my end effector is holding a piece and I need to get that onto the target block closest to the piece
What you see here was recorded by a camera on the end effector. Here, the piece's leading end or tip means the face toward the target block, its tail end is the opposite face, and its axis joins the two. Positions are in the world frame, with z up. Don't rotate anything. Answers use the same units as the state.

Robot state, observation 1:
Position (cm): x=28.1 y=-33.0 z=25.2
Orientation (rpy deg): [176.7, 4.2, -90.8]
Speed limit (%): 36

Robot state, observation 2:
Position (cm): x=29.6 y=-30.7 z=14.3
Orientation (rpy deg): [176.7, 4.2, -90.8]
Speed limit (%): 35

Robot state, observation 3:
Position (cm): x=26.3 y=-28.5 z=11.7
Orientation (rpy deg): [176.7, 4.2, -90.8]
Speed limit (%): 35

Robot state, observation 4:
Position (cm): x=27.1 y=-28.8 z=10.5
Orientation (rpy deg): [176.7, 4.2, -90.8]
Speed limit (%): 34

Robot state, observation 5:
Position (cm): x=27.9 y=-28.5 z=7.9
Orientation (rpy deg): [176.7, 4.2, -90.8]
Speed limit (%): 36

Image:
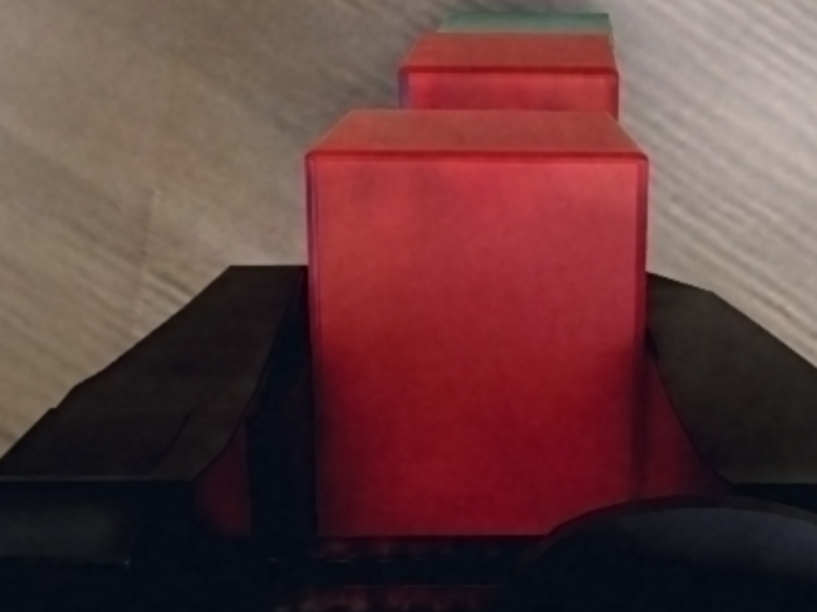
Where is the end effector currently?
x=27.9 y=-28.5 z=7.9
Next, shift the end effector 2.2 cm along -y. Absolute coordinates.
x=27.9 y=-30.7 z=7.9
